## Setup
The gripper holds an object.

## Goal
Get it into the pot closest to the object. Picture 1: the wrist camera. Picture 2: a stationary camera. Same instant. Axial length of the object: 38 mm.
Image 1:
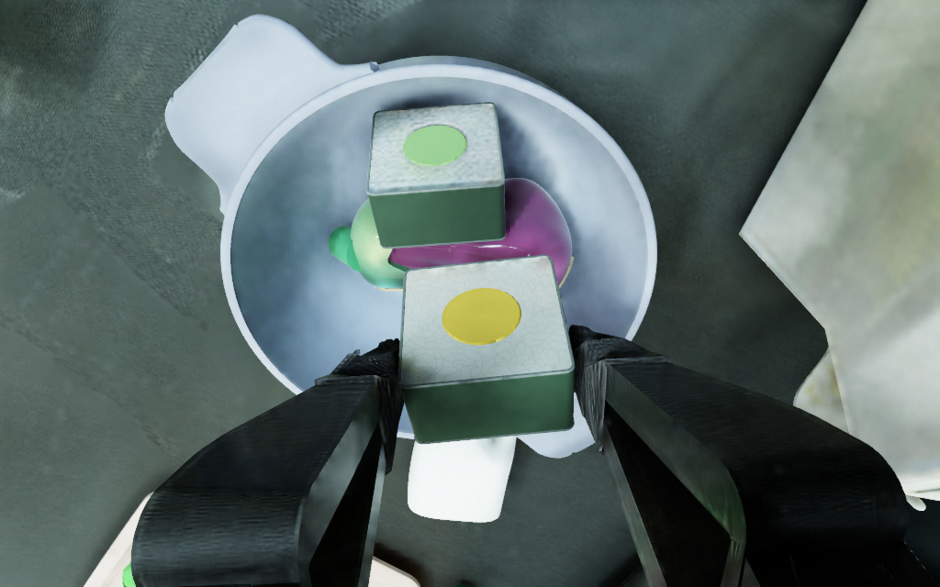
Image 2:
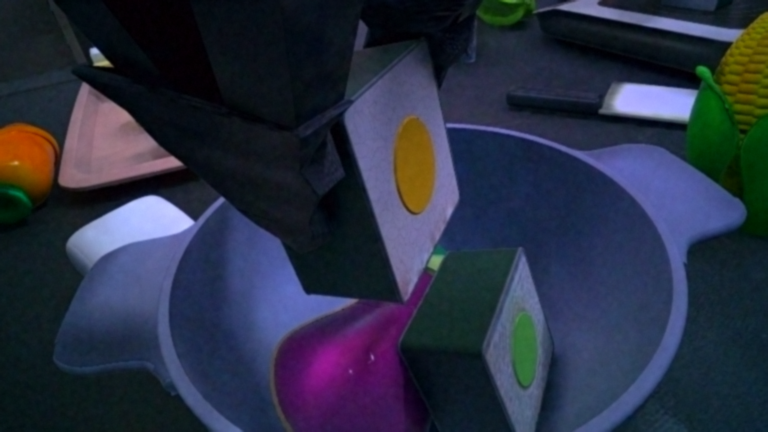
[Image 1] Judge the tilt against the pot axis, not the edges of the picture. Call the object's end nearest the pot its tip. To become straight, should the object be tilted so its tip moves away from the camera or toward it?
It should be tilted so its tip moves away from the camera.
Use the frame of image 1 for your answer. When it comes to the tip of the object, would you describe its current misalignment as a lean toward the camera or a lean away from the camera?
Toward
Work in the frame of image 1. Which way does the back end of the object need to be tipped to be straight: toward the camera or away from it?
The back end needs to be tipped toward the camera.
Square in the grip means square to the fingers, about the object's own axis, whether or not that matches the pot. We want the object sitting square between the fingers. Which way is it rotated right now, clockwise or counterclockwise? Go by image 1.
Right now it's rotated counterclockwise, by 5°.
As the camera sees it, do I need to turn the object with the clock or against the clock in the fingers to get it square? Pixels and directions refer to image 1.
with
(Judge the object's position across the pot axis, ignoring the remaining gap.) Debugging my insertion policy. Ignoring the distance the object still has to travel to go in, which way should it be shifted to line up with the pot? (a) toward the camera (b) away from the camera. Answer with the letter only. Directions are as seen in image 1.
b
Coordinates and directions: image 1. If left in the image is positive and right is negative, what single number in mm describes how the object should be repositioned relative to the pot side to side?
+10.2 mm
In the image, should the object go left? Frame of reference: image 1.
Yes
